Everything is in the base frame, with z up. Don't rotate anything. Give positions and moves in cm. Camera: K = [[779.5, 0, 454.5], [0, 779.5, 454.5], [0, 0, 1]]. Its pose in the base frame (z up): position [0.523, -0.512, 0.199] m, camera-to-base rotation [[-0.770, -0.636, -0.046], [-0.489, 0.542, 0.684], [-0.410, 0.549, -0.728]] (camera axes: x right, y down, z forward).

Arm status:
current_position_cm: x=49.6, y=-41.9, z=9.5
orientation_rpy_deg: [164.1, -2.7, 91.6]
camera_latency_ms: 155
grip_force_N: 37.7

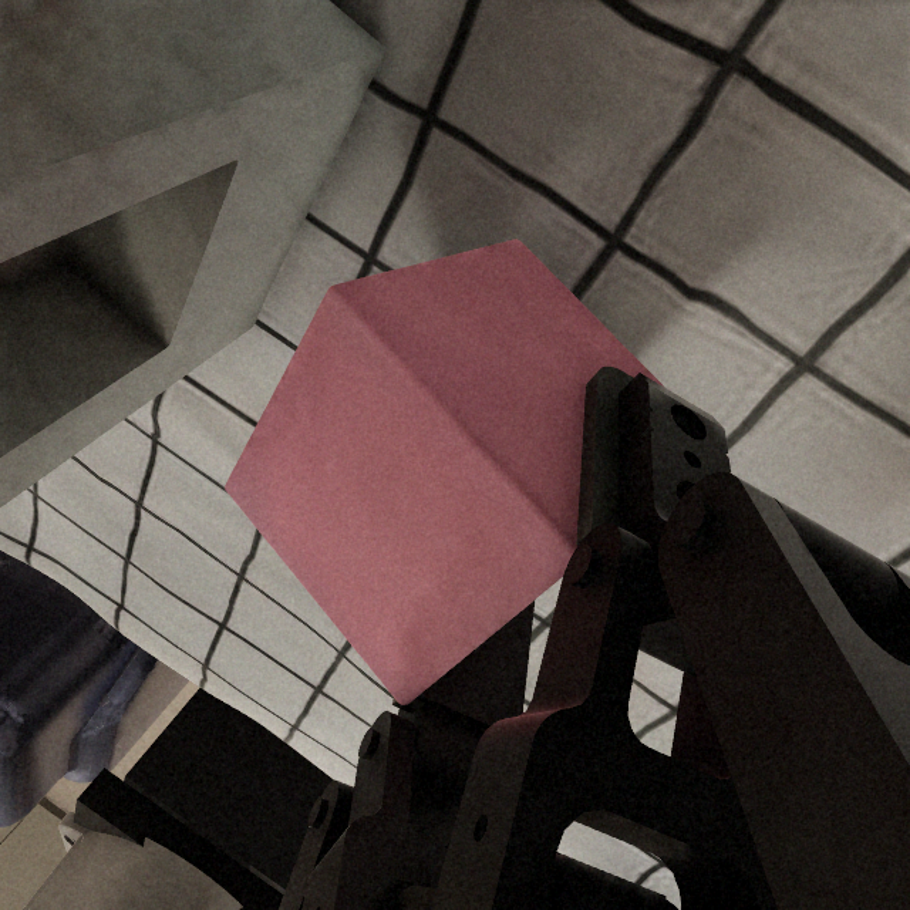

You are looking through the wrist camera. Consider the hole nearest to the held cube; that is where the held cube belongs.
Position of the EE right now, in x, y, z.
x=49.6, y=-41.9, z=9.5

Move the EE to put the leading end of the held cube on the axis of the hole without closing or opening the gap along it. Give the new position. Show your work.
Now at x=49.6, y=-41.9, z=9.5
Move by x=0.0, y=1.7, z=1.7
x: 49.6 + 0.0 = 49.6
y: -41.9 + 1.7 = -40.2
z: 9.5 + 1.7 = 11.2
Answer: x=49.6, y=-40.2, z=11.2

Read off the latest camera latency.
155 ms

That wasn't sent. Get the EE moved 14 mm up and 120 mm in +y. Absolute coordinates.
x=49.6, y=-29.9, z=10.9
